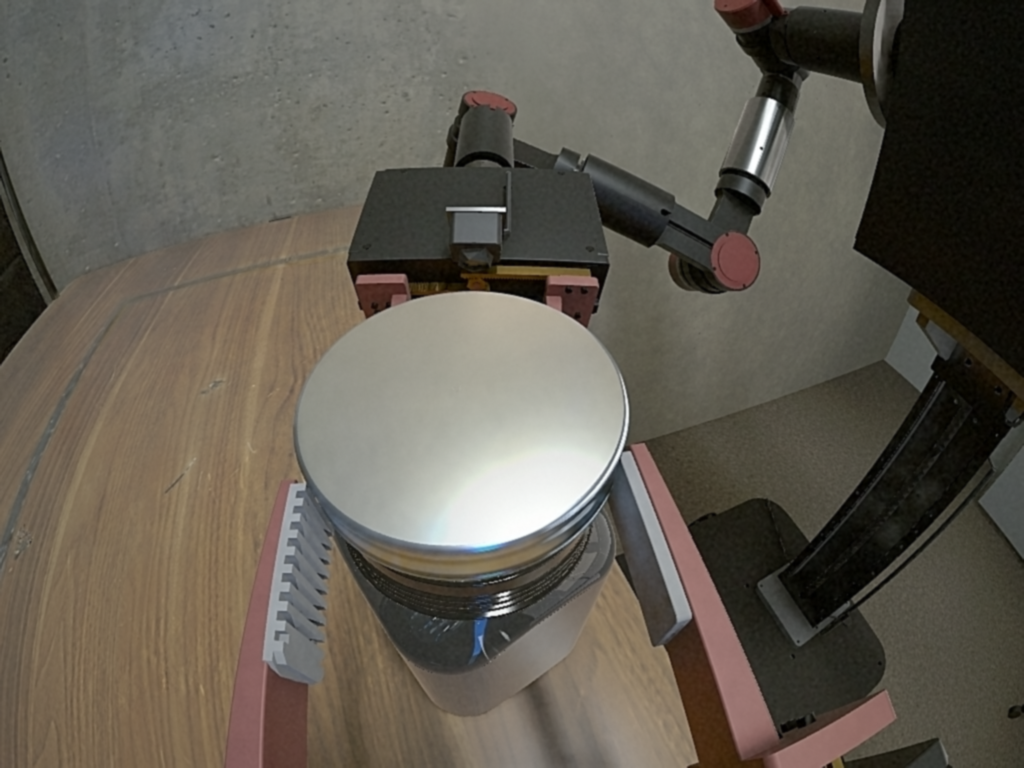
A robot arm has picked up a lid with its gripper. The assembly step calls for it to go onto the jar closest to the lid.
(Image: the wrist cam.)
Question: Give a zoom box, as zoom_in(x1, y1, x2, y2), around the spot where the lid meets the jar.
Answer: zoom_in(230, 220, 690, 680)
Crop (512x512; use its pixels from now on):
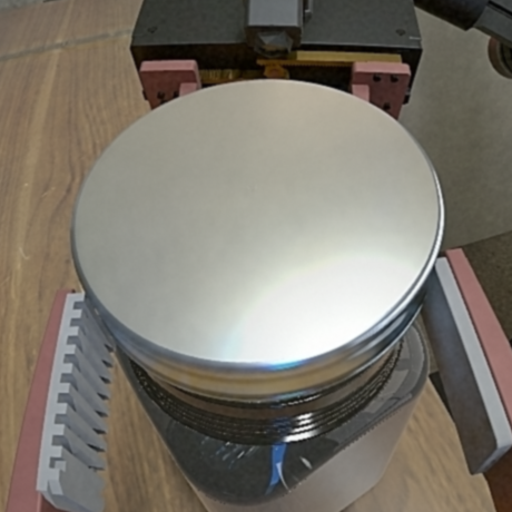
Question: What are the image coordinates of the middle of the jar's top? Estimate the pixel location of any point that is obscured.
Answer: [260, 272]
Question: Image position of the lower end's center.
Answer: [259, 234]
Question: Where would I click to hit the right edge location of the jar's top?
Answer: [405, 261]
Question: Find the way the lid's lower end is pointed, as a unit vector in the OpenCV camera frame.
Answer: [0.00, 0.69, 0.73]
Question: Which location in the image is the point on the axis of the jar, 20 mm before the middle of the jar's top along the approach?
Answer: [256, 215]
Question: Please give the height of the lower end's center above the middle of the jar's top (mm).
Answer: 14.0
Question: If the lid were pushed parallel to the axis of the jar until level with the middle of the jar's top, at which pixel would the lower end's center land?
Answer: [261, 273]
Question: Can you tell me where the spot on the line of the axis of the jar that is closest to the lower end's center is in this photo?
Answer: [257, 234]
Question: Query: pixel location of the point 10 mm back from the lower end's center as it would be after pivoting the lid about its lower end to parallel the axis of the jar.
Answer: [257, 203]
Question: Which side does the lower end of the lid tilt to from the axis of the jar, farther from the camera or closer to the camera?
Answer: Farther
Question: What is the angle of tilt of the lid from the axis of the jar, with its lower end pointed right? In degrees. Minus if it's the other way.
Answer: +3
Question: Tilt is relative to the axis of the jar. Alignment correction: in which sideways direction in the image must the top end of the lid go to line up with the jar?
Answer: Right
